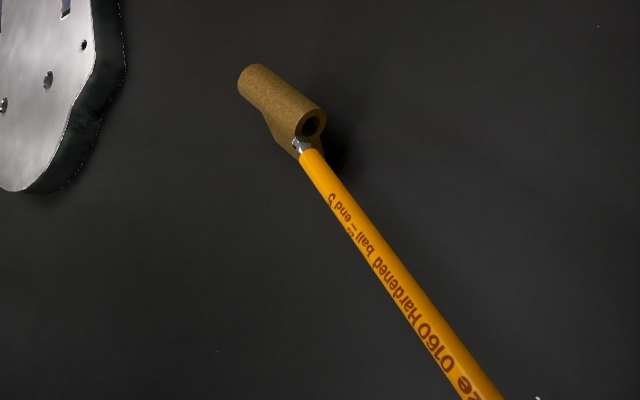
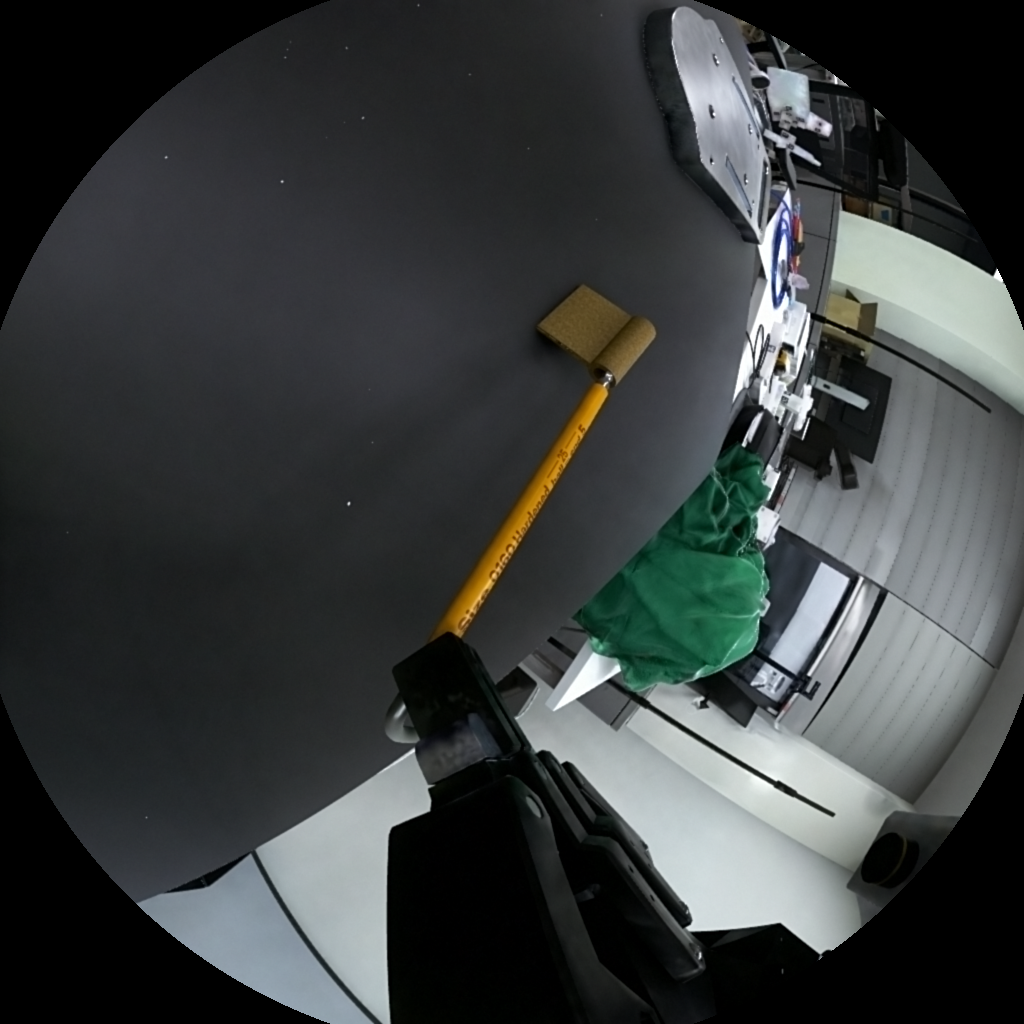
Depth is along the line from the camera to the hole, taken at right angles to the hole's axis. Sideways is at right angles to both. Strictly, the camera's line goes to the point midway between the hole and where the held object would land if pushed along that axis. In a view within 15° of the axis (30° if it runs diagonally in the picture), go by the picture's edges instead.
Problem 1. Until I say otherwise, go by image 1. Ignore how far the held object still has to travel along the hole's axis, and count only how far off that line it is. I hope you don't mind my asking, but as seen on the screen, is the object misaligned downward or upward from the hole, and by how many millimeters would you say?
Downward, 7 mm
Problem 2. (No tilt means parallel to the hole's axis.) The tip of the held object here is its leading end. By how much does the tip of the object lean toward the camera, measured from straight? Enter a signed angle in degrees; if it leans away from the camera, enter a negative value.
-11°
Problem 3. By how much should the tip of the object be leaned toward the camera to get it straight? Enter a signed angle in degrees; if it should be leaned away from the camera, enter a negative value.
11°
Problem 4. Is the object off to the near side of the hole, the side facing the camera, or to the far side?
near
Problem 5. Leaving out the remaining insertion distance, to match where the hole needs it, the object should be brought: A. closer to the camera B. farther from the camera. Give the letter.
B
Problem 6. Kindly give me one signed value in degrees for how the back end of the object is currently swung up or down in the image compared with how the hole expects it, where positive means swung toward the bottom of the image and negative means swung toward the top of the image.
+9°
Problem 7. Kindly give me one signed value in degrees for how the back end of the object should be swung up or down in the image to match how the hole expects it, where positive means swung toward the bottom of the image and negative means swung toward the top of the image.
-9°
